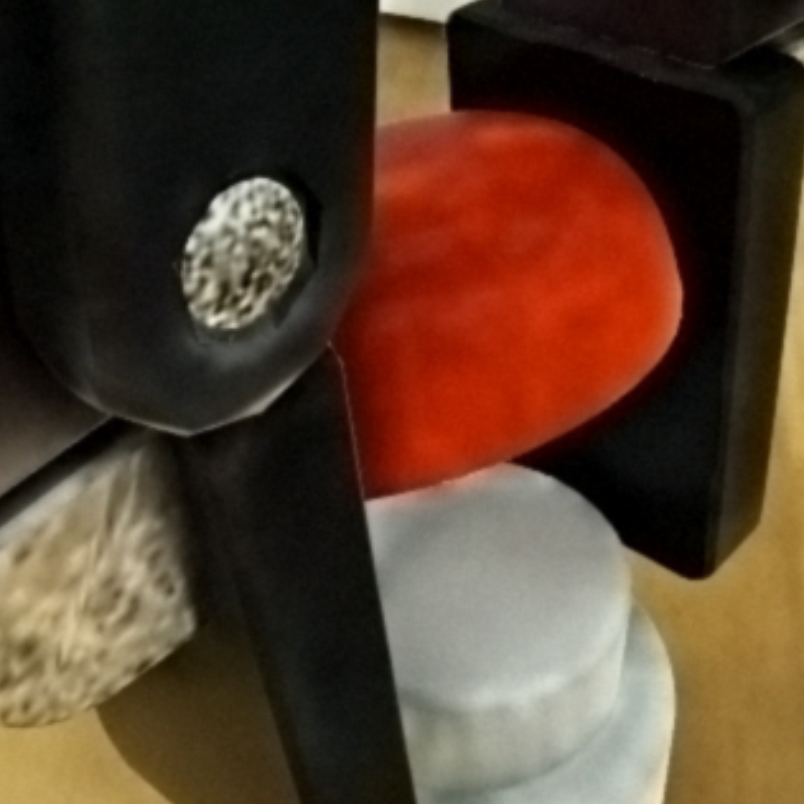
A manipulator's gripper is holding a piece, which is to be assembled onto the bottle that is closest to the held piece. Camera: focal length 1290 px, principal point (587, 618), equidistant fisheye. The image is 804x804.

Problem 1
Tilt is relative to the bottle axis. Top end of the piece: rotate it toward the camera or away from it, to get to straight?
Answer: Toward
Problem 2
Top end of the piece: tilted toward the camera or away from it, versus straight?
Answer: Away
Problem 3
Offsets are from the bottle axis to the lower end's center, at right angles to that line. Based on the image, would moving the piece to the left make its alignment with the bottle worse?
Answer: Yes
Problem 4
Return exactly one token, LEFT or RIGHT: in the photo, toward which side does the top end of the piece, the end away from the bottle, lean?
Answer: LEFT
